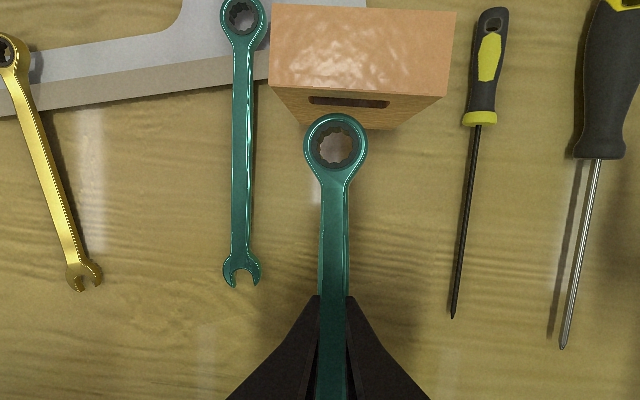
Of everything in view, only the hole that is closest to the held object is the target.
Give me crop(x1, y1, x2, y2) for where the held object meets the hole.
crop(190, 80, 480, 370)
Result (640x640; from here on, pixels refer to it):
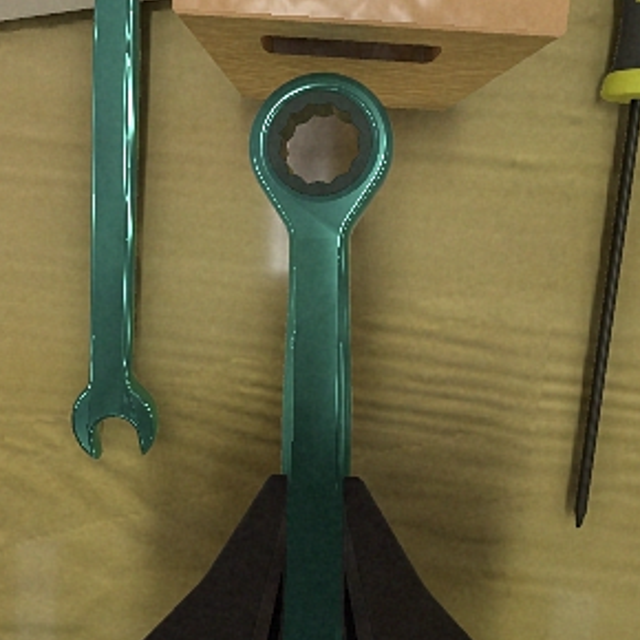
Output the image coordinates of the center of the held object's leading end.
(322, 76)
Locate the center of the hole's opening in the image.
(349, 50)
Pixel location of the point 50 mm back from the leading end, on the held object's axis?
(317, 358)
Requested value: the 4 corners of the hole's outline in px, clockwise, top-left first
(257, 34), (446, 46), (430, 63), (264, 53)
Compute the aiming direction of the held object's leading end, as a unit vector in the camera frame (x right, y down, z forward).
[0.02, -1.00, 0.02]
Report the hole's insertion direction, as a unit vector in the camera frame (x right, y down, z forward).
[0.07, -0.99, -0.12]
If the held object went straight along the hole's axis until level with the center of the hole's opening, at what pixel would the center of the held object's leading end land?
(324, 53)
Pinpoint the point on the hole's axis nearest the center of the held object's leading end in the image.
(347, 74)
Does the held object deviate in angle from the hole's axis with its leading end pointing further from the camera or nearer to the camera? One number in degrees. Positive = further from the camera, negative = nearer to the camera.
8
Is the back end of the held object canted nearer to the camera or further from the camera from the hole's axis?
Nearer
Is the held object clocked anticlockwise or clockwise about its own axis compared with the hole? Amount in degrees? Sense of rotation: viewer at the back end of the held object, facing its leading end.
Anticlockwise, 7 deg
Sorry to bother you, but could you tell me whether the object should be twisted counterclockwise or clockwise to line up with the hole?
Clockwise
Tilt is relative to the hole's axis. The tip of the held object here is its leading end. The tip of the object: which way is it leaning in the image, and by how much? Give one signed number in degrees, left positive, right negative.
4°
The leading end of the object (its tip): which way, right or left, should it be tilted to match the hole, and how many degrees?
Right, 4°
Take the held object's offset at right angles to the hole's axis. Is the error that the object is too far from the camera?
Yes
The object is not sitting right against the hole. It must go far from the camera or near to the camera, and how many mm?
Near to the camera, by 3.4 mm.
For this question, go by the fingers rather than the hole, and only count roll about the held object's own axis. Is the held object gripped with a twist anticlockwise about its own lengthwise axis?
Yes
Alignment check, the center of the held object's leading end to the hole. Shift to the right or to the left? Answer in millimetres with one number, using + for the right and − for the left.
4.3
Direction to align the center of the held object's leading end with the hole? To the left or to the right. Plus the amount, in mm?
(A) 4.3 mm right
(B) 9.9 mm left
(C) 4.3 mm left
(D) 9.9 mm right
A
